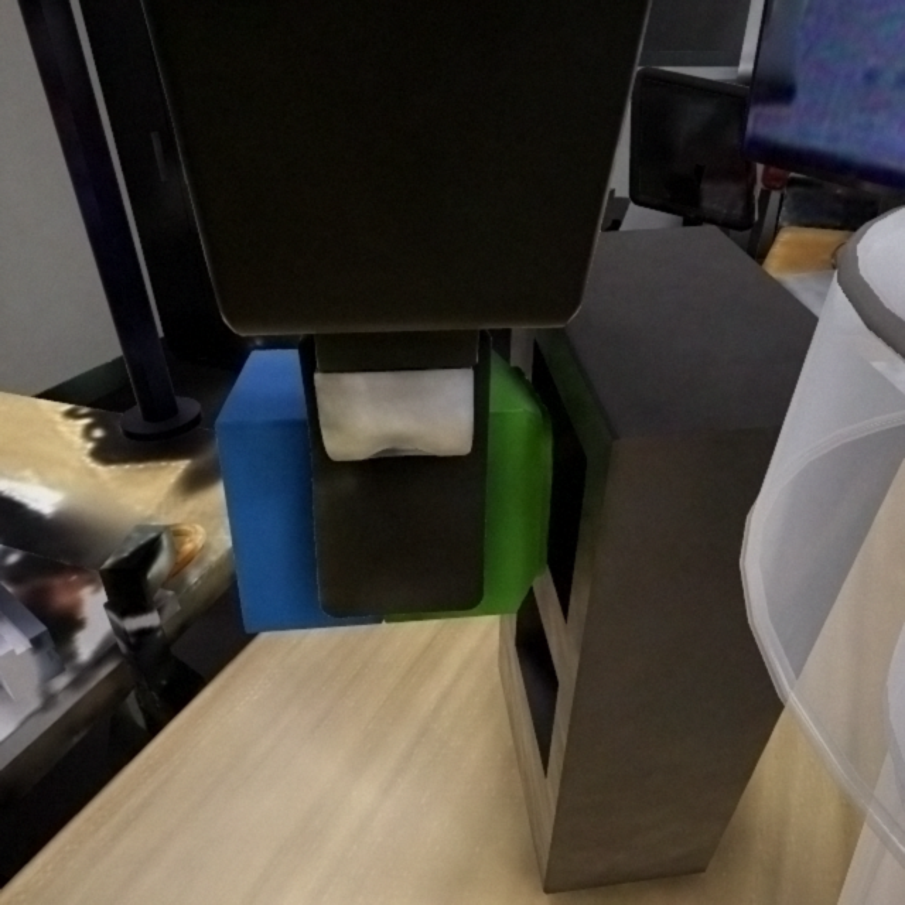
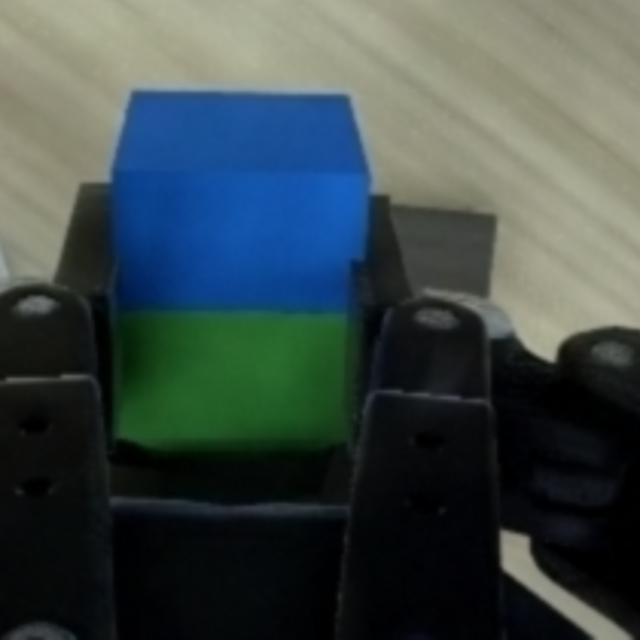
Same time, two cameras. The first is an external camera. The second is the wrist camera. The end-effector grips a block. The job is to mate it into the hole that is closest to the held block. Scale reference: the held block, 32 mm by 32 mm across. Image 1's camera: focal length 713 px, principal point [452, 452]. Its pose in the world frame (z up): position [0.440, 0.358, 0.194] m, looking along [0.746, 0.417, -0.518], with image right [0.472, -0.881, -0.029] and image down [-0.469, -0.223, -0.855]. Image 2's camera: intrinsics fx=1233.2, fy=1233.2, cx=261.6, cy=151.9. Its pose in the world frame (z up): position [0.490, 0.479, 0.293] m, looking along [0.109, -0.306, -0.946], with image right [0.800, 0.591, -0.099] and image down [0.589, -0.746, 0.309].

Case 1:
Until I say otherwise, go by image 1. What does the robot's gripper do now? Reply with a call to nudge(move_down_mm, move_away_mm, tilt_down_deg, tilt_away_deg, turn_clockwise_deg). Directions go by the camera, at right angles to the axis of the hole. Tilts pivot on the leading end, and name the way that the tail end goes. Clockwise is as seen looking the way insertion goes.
nudge(1.8, 0.5, 2, 1, 14)
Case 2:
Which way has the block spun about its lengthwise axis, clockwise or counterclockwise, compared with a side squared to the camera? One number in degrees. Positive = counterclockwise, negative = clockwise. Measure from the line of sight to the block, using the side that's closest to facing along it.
-26
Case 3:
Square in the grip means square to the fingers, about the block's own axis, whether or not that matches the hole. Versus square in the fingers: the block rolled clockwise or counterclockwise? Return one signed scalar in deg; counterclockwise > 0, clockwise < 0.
1
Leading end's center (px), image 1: [531, 467]
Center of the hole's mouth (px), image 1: [549, 477]
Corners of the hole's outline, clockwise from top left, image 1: [534, 335], [588, 460], [566, 626], [524, 488]
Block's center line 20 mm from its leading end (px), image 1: [403, 473]
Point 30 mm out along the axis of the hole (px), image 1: [359, 494]
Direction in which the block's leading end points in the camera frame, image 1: [0.99, -0.05, 0.10]
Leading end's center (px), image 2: [234, 406]
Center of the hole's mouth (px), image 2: [231, 418]
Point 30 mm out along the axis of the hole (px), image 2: [235, 231]
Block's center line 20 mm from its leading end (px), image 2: [237, 284]
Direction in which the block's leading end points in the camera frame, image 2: [-0.03, 0.94, 0.35]
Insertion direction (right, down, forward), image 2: [-0.03, 0.95, 0.31]
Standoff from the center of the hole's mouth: 3.0 mm
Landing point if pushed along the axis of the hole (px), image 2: [233, 424]
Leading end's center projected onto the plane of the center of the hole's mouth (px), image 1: [549, 465]
